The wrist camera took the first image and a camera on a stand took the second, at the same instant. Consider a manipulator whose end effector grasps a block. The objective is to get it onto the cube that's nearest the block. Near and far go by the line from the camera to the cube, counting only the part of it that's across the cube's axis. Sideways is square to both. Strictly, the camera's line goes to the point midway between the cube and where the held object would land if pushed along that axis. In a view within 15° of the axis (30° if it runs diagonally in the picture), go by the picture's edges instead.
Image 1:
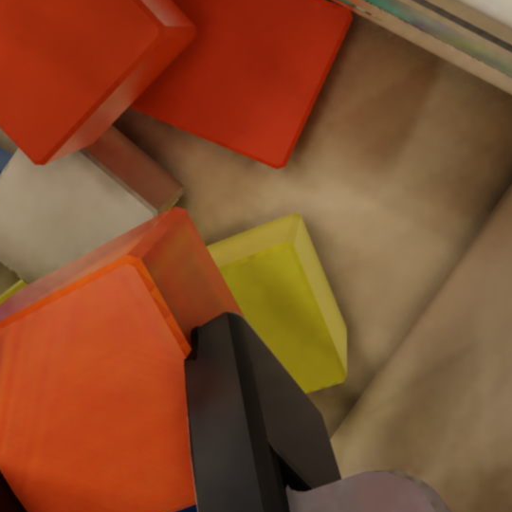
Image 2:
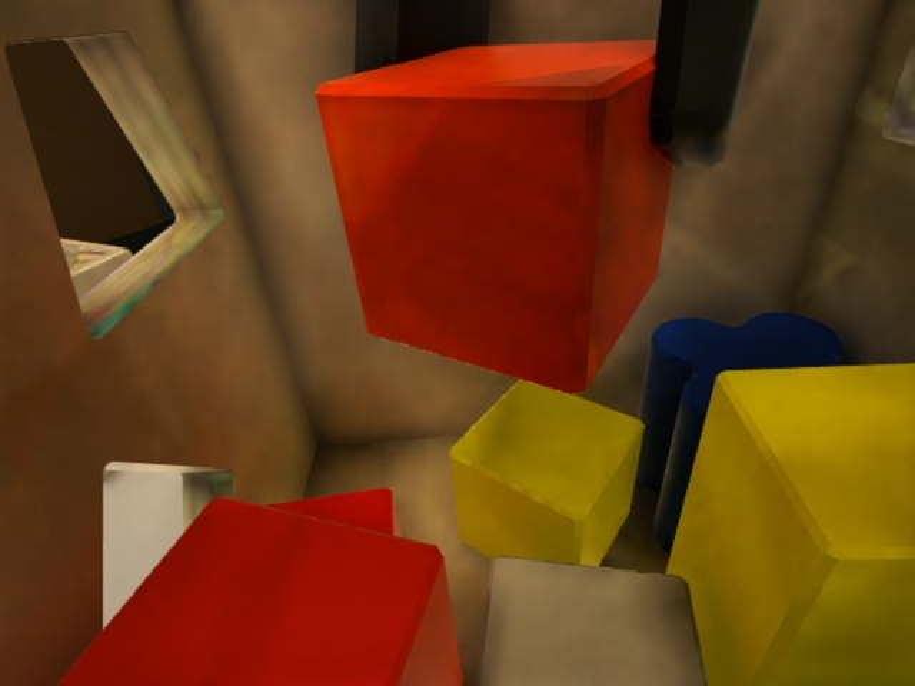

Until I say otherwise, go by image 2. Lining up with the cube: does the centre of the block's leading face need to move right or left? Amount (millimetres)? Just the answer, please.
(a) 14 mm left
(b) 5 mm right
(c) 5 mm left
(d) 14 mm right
b
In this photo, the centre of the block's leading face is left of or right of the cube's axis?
Left
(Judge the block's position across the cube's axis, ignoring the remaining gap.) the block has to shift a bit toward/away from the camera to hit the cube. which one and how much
away, 17 mm
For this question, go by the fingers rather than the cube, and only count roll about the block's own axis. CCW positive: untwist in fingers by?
+3.6°
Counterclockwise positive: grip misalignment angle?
-3.6°
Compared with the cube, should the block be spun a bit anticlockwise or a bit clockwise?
clockwise
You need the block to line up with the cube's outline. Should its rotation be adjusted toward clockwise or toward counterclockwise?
It should be adjusted toward clockwise.
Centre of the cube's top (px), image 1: (246, 337)
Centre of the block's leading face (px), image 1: (144, 334)
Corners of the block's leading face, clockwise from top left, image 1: (15, 290), (183, 201), (281, 381), (110, 452)
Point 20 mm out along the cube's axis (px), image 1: (233, 378)
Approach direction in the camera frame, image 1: [0.27, -0.30, 0.92]
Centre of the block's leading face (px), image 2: (516, 306)
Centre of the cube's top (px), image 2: (547, 435)
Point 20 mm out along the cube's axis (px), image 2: (549, 353)
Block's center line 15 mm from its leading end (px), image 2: (513, 192)
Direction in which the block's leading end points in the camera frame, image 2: [0.08, 0.82, 0.56]
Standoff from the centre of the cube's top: 40 mm
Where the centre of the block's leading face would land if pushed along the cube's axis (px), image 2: (519, 503)
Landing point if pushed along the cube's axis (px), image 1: (191, 263)
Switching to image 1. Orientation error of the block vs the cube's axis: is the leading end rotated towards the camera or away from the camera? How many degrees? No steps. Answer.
0.4 degrees away
